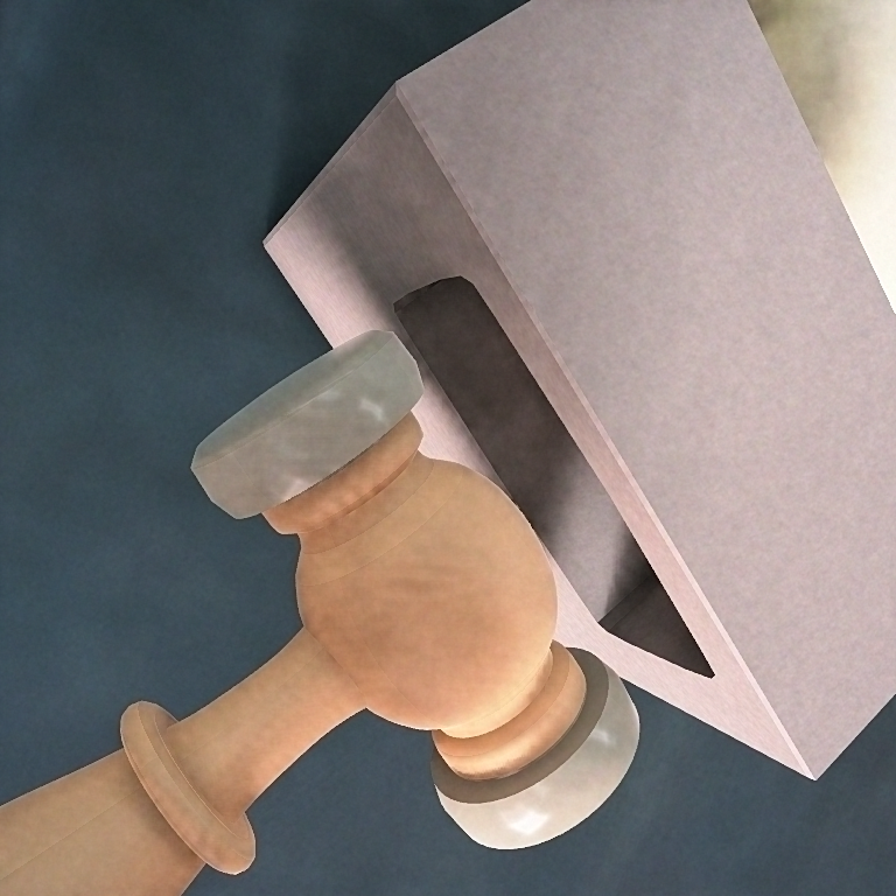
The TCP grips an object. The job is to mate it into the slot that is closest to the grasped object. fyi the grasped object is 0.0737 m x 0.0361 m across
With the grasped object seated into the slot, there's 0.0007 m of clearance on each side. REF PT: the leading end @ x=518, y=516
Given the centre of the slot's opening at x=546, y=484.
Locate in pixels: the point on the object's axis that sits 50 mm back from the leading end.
x=248, y=736

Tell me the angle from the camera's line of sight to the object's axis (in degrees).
74 degrees

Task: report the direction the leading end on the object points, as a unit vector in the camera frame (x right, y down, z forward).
[0.77, -0.58, 0.27]

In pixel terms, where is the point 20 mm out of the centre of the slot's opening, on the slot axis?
x=453, y=560

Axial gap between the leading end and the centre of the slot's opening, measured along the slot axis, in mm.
8.8 mm

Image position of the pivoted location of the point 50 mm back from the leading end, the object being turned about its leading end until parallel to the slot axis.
x=249, y=739

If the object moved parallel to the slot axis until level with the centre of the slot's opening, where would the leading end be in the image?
x=559, y=482

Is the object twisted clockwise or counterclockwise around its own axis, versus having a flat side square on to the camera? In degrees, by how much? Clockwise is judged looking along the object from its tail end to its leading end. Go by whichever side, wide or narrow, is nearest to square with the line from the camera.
clockwise, 22 degrees

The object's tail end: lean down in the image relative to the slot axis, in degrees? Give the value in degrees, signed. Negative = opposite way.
0

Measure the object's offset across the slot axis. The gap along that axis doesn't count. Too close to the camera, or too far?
Too close.

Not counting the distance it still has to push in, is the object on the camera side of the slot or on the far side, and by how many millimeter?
On the camera side, 5.3 mm.

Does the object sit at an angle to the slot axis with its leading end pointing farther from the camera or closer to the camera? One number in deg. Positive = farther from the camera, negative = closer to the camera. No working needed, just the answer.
0

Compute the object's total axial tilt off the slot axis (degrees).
1 degree
